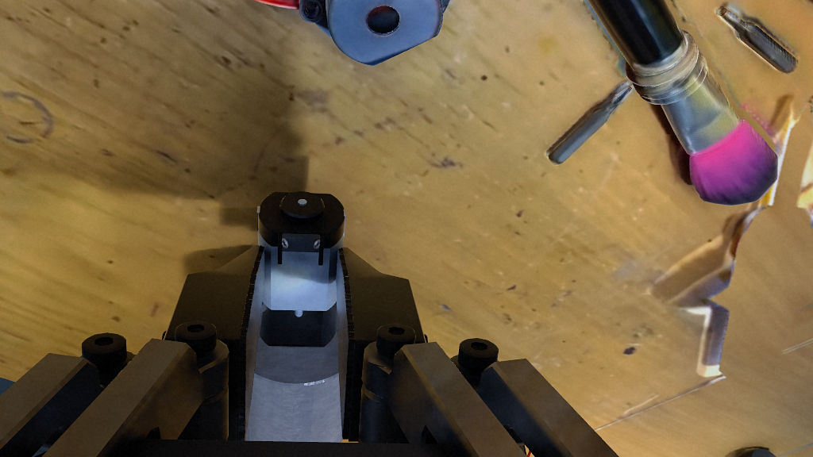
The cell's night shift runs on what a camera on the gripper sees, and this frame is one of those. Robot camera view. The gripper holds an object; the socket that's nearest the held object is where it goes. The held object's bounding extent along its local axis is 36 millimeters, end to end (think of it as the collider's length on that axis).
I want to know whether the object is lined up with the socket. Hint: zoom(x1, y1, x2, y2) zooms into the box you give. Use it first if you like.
zoom(210, 180, 420, 390)
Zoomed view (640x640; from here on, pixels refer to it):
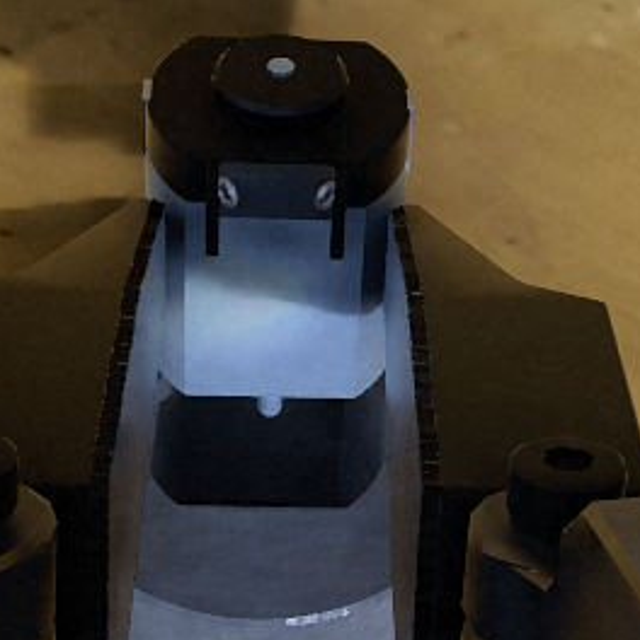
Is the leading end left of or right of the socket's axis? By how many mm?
0.3 mm right
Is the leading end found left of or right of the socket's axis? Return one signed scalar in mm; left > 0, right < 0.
-0.3
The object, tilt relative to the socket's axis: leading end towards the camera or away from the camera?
towards
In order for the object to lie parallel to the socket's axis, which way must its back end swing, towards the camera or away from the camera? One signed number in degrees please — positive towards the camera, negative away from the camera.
8
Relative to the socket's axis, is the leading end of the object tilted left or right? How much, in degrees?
0°
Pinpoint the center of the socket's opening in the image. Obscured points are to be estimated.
[265, 429]
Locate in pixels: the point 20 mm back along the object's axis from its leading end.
[275, 229]
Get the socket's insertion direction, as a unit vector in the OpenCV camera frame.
[-0.12, 0.68, 0.72]
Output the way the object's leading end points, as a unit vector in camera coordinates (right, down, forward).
[-0.11, 0.78, 0.62]
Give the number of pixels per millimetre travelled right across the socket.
12.0
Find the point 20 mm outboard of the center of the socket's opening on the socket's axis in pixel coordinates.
[272, 277]
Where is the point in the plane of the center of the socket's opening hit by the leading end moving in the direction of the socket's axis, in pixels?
[268, 426]
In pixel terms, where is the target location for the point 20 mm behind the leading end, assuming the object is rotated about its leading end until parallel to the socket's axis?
[276, 255]
